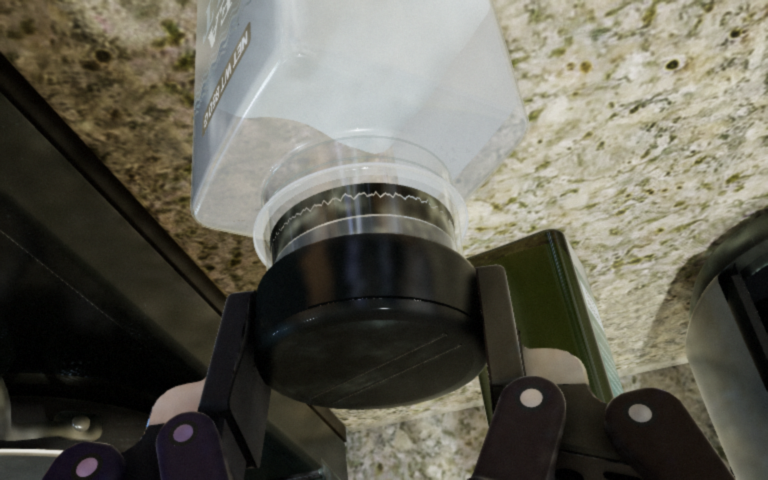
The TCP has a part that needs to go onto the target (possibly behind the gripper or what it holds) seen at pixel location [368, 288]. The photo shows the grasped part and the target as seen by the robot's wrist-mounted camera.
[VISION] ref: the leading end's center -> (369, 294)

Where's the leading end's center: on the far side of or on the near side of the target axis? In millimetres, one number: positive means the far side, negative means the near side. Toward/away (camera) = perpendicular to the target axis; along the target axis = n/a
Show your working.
Leading end at (369, 294), target at (368, 288)
Gap along the axis ≈ 1.8 mm
Pushed straight on, it lands at (368, 288)
Its miss has a component of 0.3 px to the far side
Scale that way ≈ 2.05 px/mm
Offset = 0.3 / 2.05 = 0.1 mm
Answer: +0.1
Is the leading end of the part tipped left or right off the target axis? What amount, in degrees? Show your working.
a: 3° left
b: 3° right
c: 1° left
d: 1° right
Leading end at (369, 294)
10 mm back along its center line: (371, 331)
If it were straight, that would be at (373, 331)
The difference has a component of 2.5 px left
At about 4.19 px/mm, that's 2.5 / 4.19 = 0.6 mm
Its back end leans asin(0.6 / 10) = 3° that way, so its leading end points right
Answer: b
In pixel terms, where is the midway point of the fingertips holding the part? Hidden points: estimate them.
(372, 298)
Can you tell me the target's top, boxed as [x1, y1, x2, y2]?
[269, 231, 466, 334]
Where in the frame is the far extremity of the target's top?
(374, 333)
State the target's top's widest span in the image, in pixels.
199 px
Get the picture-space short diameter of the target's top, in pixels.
101 px
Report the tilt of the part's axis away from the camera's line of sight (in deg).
60°
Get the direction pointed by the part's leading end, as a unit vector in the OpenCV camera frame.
[-0.06, -0.83, 0.56]
